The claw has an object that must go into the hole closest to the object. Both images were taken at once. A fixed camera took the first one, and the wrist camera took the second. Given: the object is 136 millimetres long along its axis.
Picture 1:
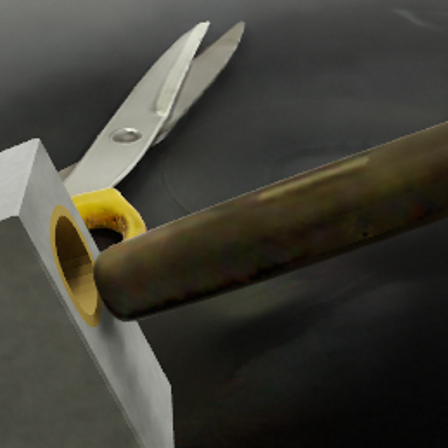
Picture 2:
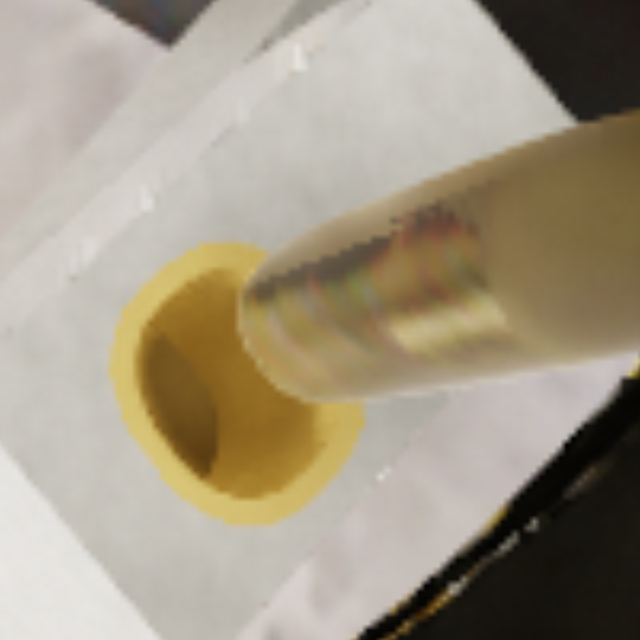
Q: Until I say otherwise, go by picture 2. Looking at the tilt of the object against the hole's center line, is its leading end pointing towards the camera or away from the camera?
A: Away
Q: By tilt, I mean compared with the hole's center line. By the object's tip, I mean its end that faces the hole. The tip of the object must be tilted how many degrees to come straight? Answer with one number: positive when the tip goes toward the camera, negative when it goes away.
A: +2°
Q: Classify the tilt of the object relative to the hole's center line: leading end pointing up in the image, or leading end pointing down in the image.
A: Up
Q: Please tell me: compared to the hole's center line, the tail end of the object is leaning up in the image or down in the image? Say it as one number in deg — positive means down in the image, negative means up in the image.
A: 2
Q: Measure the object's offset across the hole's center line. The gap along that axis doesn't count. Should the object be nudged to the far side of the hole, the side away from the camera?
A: No
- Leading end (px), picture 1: (103, 289)
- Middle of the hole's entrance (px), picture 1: (76, 263)
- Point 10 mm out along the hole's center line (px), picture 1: (137, 243)
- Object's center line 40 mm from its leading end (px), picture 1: (369, 196)
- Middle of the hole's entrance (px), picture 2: (240, 381)
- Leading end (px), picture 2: (300, 322)
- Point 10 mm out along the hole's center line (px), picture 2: (292, 362)
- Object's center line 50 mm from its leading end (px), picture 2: (621, 237)
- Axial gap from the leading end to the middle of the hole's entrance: 1.8 mm
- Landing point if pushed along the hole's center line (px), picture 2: (291, 326)
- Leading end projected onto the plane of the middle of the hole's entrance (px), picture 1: (92, 293)
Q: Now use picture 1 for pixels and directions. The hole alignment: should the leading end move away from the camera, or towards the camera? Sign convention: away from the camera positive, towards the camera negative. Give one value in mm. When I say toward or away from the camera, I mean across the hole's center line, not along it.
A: -3.0
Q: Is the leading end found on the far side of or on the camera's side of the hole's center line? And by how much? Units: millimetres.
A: Far side, 3.0 mm
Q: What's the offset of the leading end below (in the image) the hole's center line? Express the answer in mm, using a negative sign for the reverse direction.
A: 5.1
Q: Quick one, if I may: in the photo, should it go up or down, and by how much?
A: Up, 5.1 mm
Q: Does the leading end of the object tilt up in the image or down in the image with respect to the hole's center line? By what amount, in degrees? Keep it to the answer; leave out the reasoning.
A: Down, 2°
